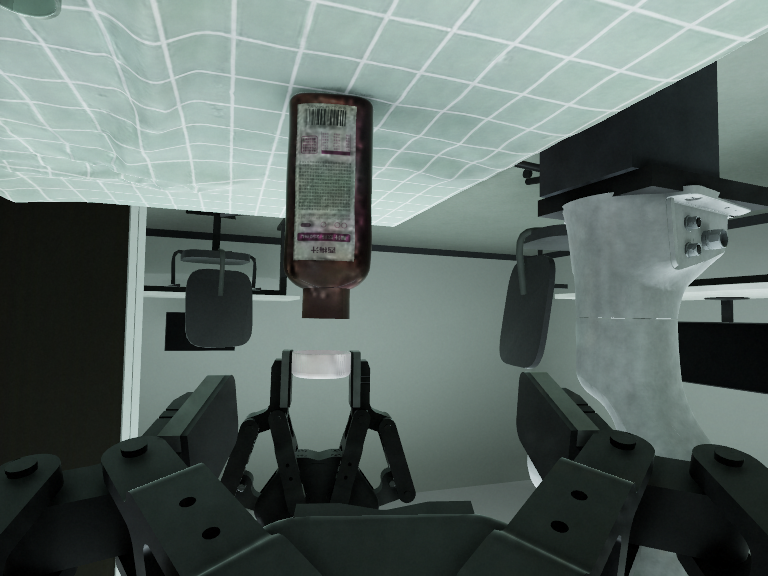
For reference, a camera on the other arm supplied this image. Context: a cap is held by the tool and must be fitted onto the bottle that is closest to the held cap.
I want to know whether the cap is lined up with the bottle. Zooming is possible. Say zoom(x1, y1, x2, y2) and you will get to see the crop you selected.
zoom(250, 290, 360, 400)
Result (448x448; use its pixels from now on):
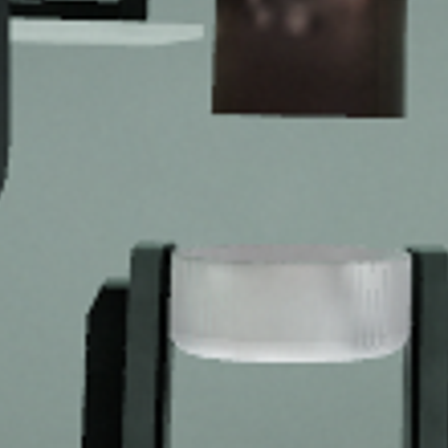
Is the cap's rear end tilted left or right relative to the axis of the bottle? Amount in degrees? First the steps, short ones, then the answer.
Leading end at (292, 252)
10 mm back along its center line: (290, 310)
If it were straight, that would be at (290, 310)
The difference has a component of 0.0 px left
At about 5.86 px/mm, that's 0.0 / 5.86 = 0.0 mm
Its rear end leans asin(0.0 / 10) = 0° that way
Final answer: 0°
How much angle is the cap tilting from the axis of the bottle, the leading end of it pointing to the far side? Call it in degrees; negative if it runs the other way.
0
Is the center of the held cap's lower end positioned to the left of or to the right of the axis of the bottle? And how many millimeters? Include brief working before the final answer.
Leading end at (292, 252), bottle at (309, 116)
Gap along the axis ≈ 23.4 mm
Pushed straight on, it lands at (296, 116)
Its miss has a component of 13.0 px left
Scale that way ≈ 5.73 px/mm
Offset = 13.0 / 5.73 = 2.3 mm
Final answer: 2.3 mm left
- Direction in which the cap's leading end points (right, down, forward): [0.02, -1.00, 0.06]
